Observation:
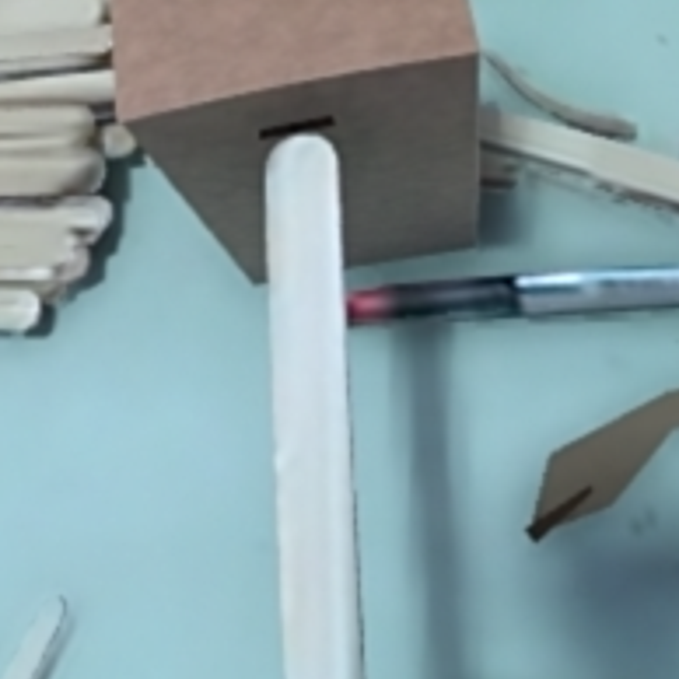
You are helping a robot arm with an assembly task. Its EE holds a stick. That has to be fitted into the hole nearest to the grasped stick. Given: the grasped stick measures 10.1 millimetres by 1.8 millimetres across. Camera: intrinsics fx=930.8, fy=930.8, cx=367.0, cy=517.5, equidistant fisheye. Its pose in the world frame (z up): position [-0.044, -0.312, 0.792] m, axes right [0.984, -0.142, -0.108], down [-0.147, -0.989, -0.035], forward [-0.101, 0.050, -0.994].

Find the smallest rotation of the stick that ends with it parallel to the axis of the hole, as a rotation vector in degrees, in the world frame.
[5, 0, 4]
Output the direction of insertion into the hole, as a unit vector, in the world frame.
[0.00, 1.00, 0.00]
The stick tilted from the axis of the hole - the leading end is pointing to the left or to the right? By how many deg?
Right, 5°
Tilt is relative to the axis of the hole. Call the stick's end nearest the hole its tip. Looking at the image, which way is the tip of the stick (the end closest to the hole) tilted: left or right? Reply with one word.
right
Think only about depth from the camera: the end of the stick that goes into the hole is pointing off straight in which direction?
Away from the camera
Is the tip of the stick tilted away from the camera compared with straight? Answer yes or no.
yes
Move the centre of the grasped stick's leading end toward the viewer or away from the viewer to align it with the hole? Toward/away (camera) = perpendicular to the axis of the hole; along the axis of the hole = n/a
Away
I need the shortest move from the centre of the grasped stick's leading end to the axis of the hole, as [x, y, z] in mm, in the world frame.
[-1.4, 0.0, -7.7]
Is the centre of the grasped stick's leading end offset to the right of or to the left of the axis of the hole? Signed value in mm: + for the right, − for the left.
+0.5
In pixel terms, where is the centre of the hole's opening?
[295, 127]
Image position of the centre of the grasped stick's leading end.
[300, 138]
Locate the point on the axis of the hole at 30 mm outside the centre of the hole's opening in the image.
[321, 312]
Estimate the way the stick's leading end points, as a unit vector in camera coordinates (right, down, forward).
[-0.06, -0.99, 0.13]
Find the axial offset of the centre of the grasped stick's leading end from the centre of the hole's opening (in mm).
5.8 mm
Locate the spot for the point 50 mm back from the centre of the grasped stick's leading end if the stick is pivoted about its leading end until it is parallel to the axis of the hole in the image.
[349, 485]
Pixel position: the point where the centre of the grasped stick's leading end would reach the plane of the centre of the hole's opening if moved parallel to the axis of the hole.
[295, 103]
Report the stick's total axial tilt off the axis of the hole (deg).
7°
